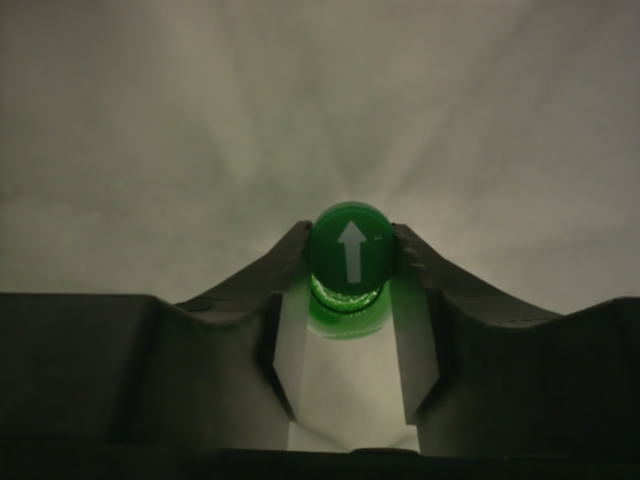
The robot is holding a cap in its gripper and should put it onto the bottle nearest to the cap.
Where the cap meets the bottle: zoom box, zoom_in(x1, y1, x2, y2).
zoom_in(260, 120, 470, 330)
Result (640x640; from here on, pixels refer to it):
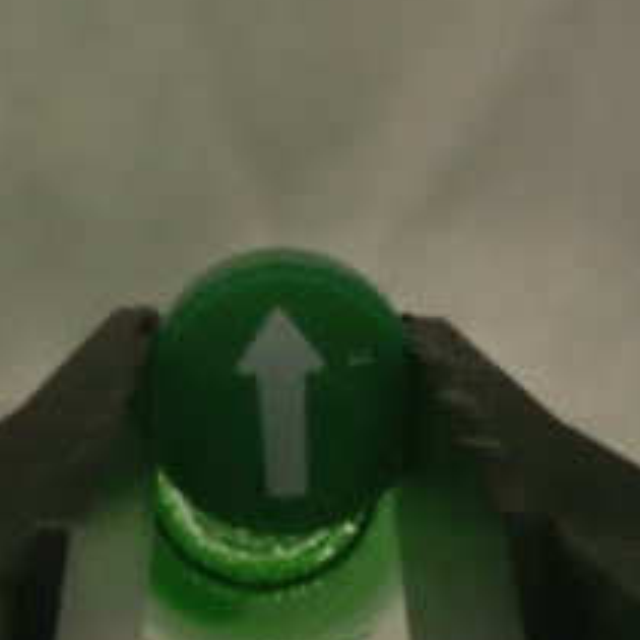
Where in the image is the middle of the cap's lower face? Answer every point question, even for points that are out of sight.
[280, 379]
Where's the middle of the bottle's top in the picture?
[262, 462]
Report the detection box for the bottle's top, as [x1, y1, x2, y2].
[158, 359, 367, 568]
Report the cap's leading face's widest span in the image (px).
266 px
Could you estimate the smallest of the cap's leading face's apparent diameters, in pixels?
258 px
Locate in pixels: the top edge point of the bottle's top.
[261, 358]
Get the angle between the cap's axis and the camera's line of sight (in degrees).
12°
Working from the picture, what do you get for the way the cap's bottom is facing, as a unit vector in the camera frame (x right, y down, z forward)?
[0.05, -0.20, 0.98]
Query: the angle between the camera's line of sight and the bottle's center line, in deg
4°
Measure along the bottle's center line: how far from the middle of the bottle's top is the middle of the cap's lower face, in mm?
Unclear when looking along the axis: about 0 to 14 mm. A look from the side would settle it.
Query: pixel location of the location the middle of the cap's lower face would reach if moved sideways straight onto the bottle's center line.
[263, 456]
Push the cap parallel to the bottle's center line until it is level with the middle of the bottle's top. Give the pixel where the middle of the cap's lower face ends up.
[278, 389]
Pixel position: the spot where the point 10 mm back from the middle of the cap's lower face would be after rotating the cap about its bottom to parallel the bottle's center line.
[282, 366]
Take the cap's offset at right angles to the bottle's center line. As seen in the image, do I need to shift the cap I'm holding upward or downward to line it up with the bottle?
downward
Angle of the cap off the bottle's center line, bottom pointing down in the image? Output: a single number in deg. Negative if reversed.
-20
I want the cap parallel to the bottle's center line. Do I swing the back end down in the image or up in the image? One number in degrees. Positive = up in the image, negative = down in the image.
+20
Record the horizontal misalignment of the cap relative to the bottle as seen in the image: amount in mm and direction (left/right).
2.0 mm right
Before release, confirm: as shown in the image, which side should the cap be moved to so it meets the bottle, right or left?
Left
